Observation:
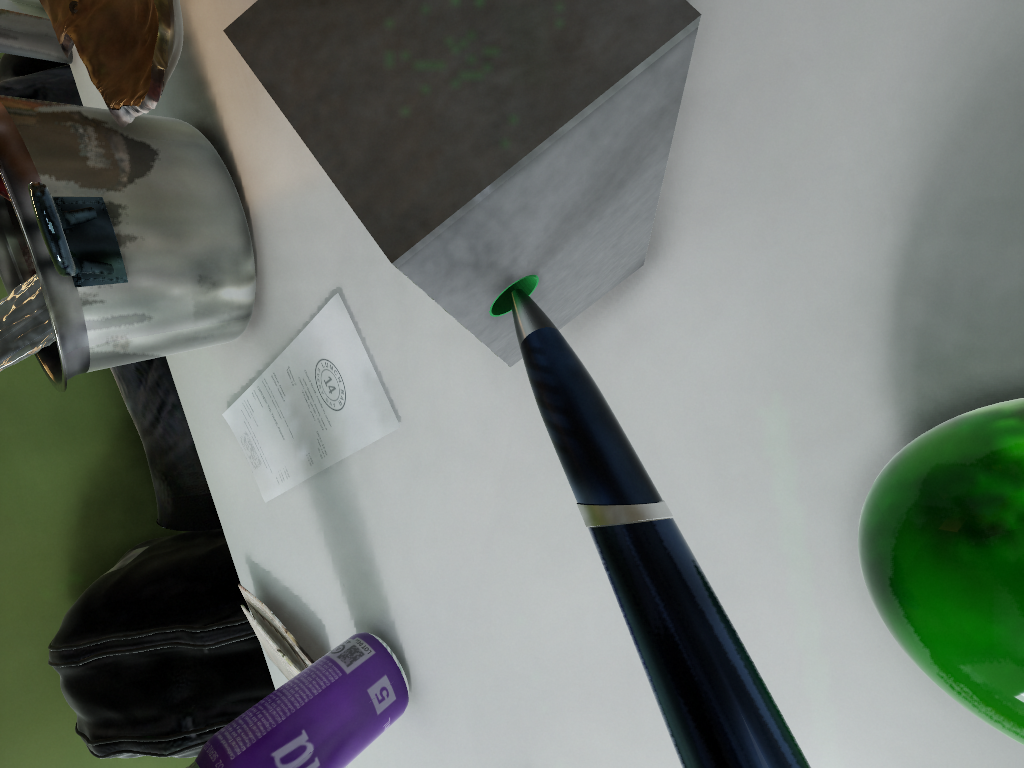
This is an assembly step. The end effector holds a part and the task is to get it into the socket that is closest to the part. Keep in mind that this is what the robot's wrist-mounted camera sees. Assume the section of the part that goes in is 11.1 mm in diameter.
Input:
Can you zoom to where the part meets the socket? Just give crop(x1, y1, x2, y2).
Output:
crop(430, 200, 660, 430)
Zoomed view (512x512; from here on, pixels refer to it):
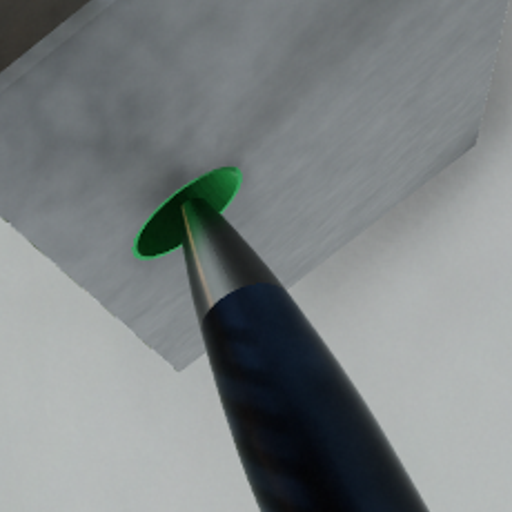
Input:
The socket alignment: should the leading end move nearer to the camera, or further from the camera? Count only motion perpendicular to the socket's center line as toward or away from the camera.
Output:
Further
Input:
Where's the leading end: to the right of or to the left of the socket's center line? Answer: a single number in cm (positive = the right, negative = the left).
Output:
0.07
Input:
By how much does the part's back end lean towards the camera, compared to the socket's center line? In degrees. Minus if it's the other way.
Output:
25
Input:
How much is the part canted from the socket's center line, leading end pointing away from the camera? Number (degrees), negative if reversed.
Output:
25
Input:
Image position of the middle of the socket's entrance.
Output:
(187, 214)
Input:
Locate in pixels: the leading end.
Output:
(194, 210)
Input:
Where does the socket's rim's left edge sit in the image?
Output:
(139, 254)
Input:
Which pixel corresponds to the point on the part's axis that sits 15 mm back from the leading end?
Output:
(249, 323)
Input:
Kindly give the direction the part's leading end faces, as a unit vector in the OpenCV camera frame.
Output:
[-0.31, -0.76, 0.58]
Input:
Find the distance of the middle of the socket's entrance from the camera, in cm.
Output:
10.4 cm
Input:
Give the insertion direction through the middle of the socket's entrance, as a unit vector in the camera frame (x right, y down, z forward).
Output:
[-0.58, -0.78, 0.21]
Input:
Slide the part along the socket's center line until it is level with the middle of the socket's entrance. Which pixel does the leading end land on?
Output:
(188, 203)
